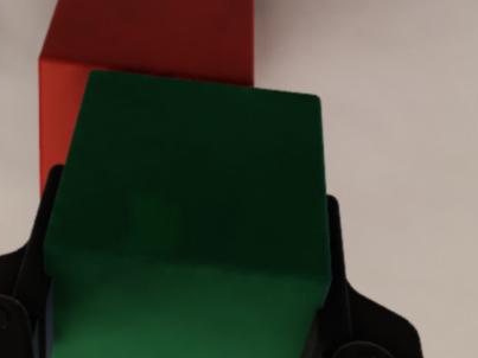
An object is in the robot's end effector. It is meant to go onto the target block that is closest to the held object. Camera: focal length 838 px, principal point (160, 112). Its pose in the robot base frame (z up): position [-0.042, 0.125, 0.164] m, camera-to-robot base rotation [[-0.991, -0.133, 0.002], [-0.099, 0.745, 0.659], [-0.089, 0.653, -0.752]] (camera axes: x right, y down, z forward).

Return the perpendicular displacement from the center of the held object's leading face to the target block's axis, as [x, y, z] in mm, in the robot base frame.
[13.6, 5.9, 0.0]
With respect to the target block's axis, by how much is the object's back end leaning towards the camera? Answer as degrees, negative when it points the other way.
-1
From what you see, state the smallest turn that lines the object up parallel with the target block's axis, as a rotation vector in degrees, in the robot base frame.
[1, -1, 0]
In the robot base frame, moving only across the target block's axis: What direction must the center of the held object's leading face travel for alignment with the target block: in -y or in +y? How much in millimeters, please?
6 mm +y
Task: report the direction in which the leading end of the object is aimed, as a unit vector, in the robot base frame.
[-0.01, -0.01, -1.00]
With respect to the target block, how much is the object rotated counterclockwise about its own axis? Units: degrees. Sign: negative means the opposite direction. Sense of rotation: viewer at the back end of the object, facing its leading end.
1
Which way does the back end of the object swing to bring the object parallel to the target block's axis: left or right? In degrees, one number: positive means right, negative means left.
1
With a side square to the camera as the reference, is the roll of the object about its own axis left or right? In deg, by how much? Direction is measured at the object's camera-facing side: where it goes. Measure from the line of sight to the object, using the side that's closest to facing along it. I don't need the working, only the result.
1° right
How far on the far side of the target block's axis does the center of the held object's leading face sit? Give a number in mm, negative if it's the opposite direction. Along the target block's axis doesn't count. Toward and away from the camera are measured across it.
-6
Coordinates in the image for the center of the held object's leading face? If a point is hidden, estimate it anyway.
(194, 158)
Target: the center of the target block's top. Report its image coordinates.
(138, 150)
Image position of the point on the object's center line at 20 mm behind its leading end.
(188, 223)
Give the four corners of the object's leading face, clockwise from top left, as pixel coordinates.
(89, 65), (321, 92), (284, 238), (88, 214)
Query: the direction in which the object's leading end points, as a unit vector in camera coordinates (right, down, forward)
[0.10, -0.66, 0.74]
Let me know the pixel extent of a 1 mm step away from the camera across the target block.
3.0
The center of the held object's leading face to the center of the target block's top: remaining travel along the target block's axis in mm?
6 mm
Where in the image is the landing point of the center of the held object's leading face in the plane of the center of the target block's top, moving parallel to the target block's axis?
(196, 140)
